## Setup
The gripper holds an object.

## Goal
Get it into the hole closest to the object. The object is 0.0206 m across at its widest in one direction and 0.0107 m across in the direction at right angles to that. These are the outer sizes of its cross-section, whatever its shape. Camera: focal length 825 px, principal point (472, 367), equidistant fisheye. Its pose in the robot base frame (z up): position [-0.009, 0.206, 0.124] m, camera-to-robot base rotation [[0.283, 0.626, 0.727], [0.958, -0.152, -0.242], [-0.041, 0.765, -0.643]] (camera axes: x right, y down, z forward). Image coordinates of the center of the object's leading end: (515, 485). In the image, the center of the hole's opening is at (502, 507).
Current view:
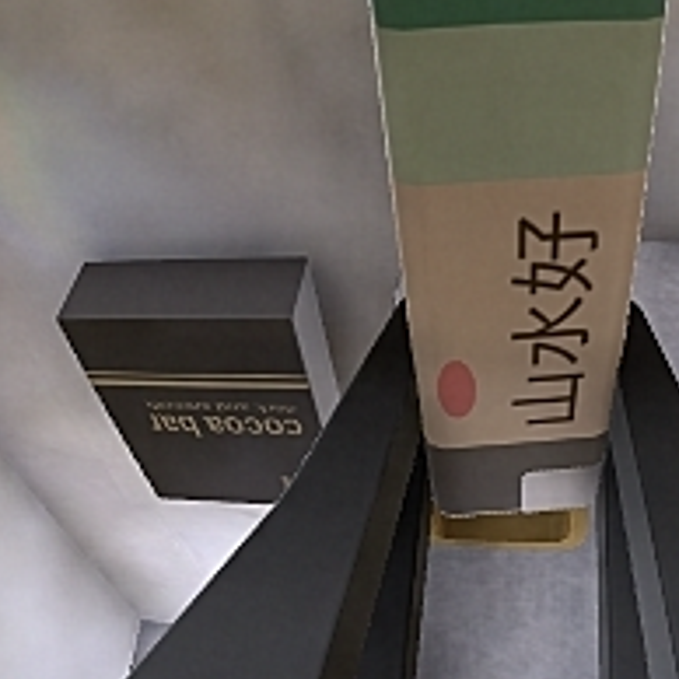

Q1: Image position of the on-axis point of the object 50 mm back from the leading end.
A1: (518, 144)
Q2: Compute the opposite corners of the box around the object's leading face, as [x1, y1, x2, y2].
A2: [435, 448, 598, 524]
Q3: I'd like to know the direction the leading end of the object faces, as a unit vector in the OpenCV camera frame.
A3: [0.03, 0.65, 0.76]
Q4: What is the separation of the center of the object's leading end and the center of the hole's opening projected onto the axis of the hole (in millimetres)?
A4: 17.0 mm
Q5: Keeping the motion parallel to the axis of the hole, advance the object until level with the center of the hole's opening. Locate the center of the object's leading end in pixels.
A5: (513, 548)
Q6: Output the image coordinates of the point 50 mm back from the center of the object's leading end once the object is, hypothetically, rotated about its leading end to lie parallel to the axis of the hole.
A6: (521, 147)
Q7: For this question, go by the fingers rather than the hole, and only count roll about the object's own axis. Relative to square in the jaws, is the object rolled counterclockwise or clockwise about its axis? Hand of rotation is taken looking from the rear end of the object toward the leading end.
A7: Counterclockwise
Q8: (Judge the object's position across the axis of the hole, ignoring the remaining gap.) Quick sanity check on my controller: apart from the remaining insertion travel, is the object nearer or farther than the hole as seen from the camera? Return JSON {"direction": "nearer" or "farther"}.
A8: {"direction": "nearer"}
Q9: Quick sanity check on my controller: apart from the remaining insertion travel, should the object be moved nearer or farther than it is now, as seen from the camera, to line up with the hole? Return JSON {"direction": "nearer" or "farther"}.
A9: {"direction": "farther"}
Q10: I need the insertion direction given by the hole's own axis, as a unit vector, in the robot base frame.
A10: [0.97, -0.25, 0.00]
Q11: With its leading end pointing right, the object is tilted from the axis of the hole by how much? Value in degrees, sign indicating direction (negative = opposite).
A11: 0
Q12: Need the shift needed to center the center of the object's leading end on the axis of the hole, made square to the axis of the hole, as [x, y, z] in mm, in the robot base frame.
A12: [-0.5, -1.7, -6.7]
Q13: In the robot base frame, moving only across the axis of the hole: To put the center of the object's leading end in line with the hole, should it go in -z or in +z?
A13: -z
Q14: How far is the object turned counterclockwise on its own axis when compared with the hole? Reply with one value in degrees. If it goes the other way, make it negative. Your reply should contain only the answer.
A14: 7
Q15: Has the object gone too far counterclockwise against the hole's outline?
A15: Yes
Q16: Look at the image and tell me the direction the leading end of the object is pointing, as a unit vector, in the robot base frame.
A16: [0.97, -0.25, 0.01]
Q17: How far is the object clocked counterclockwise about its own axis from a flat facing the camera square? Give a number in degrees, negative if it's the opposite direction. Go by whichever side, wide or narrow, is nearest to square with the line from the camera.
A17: 7
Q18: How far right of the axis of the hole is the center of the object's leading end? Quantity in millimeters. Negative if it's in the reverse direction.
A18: 1.8
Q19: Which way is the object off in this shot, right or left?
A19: It's off to the right.
